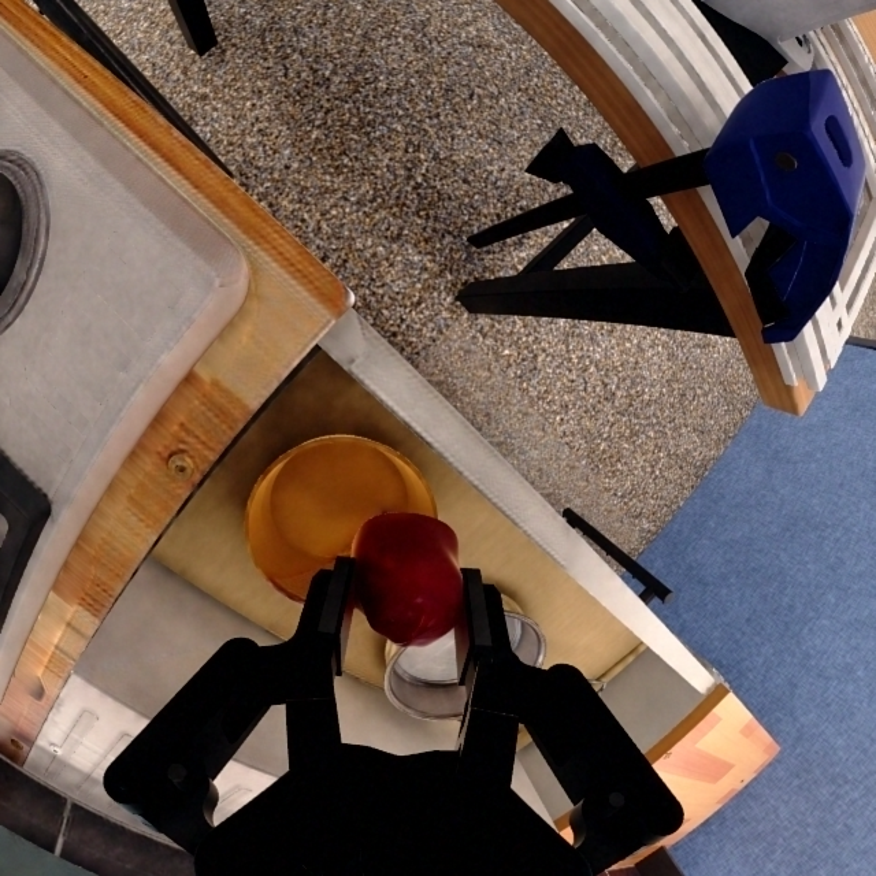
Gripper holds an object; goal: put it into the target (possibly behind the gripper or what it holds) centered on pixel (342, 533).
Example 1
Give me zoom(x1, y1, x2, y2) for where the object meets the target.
zoom(130, 280, 630, 780)
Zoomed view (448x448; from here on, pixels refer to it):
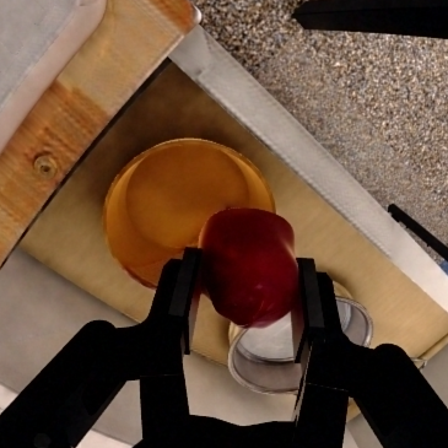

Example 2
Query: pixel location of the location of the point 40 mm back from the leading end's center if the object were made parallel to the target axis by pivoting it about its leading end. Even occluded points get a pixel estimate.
[267, 299]

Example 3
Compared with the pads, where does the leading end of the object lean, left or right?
Left

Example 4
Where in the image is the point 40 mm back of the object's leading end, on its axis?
[256, 314]

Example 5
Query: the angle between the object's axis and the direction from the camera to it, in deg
41°

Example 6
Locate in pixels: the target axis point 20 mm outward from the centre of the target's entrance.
[193, 248]

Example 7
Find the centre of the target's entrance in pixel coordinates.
[190, 226]

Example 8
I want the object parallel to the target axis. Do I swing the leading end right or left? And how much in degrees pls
Left, 7°

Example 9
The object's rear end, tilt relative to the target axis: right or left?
Left

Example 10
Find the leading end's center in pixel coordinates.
[245, 243]

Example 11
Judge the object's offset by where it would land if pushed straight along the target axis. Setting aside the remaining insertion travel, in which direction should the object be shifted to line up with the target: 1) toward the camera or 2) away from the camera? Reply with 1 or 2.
1

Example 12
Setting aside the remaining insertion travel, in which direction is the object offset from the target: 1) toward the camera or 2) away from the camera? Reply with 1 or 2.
2

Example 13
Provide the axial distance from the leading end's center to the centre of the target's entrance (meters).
0.018 m

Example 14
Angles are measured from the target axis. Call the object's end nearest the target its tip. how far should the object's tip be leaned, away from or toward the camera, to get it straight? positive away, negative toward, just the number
+9°

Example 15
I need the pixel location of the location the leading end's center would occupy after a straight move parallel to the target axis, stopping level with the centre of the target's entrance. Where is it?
[238, 224]
